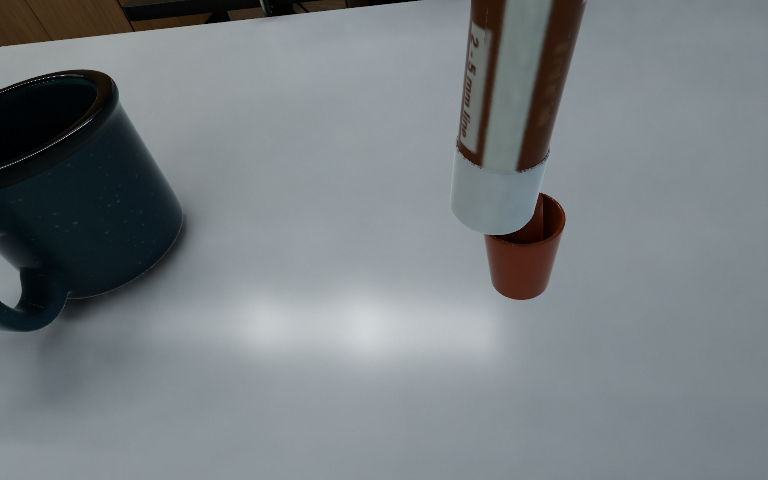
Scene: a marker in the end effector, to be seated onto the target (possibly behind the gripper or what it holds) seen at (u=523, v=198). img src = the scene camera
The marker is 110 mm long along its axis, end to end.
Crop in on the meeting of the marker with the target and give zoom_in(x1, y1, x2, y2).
zoom_in(410, 70, 630, 290)
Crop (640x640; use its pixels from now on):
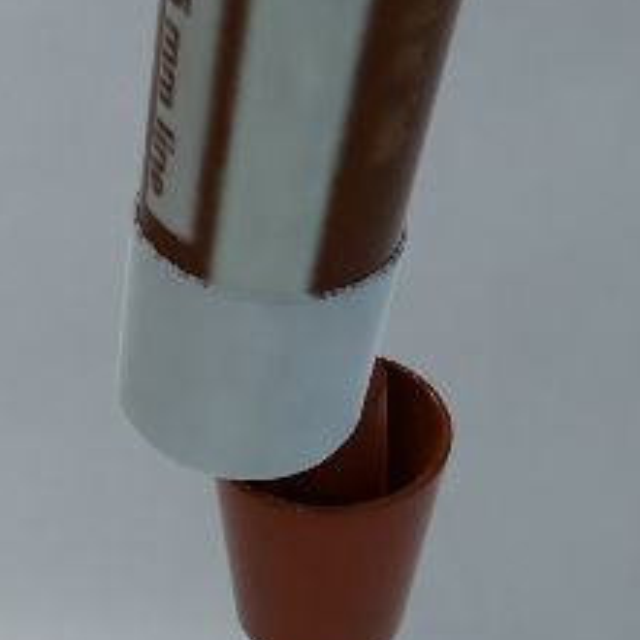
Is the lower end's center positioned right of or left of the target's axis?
Left
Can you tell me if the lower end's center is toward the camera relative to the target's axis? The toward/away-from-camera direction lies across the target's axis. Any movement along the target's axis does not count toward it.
Yes
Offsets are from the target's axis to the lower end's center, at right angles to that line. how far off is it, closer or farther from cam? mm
closer, 5.7 mm
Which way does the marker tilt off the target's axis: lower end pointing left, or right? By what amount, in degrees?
8 degrees left
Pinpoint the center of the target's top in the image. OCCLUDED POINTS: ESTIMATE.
(329, 375)
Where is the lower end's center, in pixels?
(235, 400)
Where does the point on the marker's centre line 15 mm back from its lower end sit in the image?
(264, 235)
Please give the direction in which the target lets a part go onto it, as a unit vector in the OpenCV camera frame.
[0.17, 0.68, 0.71]
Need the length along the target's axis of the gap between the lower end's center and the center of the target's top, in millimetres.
2.8
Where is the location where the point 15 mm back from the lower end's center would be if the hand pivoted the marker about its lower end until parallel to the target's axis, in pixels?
(232, 236)
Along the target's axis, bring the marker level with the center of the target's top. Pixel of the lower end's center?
(236, 427)
